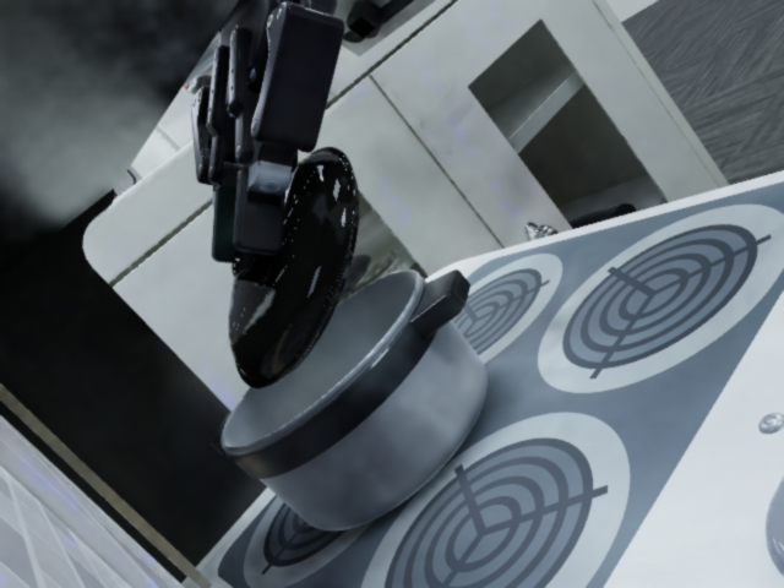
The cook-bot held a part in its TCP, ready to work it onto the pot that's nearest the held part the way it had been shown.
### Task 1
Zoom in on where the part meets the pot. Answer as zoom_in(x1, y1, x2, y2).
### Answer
zoom_in(100, 70, 580, 550)
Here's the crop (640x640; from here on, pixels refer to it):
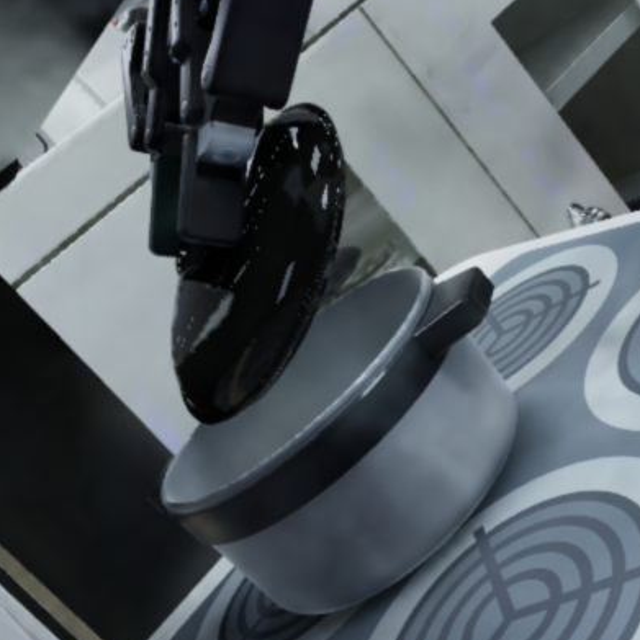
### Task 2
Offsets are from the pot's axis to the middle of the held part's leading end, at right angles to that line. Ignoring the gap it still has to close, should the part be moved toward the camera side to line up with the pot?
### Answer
Yes
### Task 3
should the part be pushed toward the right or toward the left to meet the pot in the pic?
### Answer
toward the left
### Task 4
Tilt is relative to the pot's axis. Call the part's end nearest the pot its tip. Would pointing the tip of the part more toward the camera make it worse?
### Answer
No
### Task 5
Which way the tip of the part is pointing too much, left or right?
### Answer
It points too much to the right.
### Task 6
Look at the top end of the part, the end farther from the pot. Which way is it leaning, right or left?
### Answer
Left
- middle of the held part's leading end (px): (263, 264)
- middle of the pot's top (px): (290, 378)
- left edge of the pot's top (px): (158, 495)
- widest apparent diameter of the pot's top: 351 px
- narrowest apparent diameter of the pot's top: 83 px
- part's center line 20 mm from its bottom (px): (214, 247)
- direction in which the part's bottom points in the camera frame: [0.82, 0.29, 0.49]
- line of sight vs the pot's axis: 76 degrees
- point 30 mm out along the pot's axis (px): (234, 316)
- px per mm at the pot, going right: 2.8
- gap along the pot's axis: 33.7 mm
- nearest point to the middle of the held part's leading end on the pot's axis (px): (227, 308)
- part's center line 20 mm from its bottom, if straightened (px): (227, 224)
